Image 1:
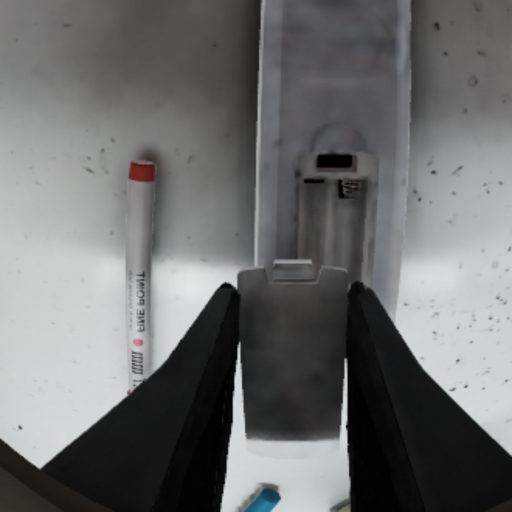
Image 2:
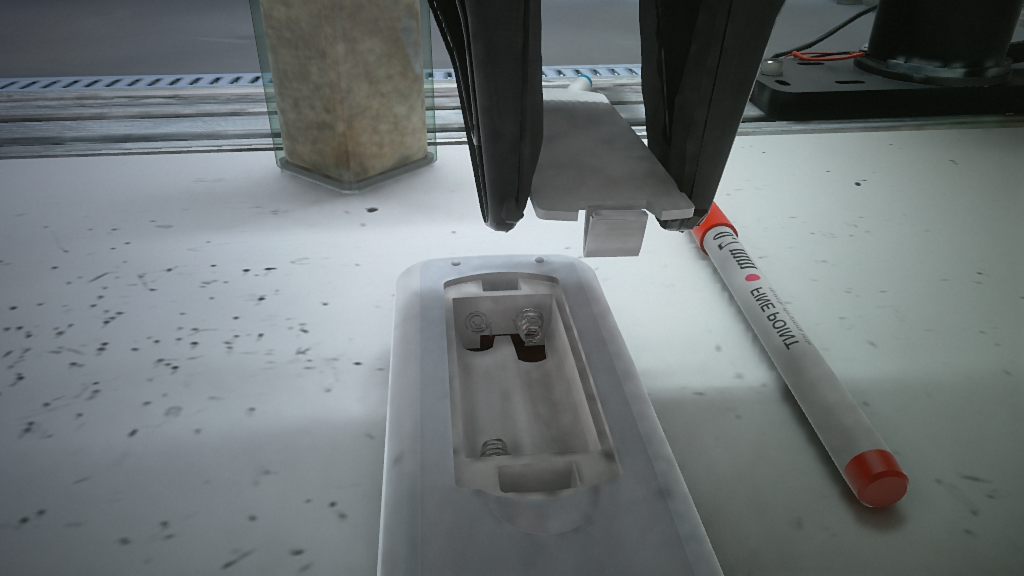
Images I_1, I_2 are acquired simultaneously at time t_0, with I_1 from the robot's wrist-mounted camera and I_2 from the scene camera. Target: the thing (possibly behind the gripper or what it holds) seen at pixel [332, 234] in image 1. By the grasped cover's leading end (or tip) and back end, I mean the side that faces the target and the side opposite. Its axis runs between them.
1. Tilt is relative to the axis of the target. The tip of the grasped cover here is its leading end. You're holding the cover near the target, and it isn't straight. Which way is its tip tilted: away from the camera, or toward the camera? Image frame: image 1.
away
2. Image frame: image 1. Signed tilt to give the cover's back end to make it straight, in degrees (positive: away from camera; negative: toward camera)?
+4°
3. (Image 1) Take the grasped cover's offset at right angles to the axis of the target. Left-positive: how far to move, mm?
-12 mm
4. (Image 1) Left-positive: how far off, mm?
12 mm
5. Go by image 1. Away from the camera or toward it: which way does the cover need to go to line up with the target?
away
